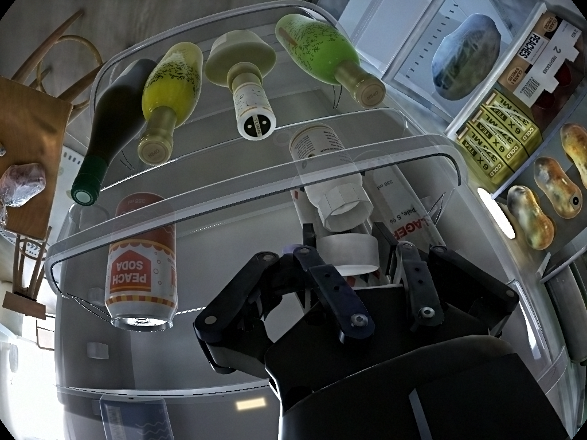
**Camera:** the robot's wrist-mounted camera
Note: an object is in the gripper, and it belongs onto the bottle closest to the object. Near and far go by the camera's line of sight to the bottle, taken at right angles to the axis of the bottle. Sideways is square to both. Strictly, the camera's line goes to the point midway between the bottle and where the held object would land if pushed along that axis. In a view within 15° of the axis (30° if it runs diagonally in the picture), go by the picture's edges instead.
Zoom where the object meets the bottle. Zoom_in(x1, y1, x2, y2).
zoom_in(260, 190, 410, 340)
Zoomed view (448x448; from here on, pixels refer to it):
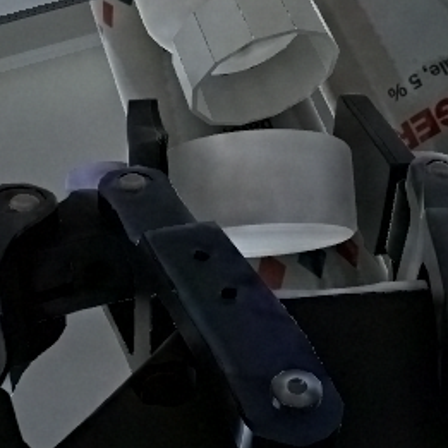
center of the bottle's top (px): (266, 81)
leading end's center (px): (252, 160)
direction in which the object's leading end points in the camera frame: [0.00, -0.93, 0.37]
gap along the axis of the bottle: 1.78 cm
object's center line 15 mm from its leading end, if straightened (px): (275, 220)
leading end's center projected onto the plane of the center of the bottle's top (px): (226, 95)
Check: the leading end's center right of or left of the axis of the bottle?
left
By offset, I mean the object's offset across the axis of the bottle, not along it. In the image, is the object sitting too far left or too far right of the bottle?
Left
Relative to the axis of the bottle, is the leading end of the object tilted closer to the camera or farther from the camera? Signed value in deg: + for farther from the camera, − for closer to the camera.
-5
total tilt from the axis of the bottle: 18°
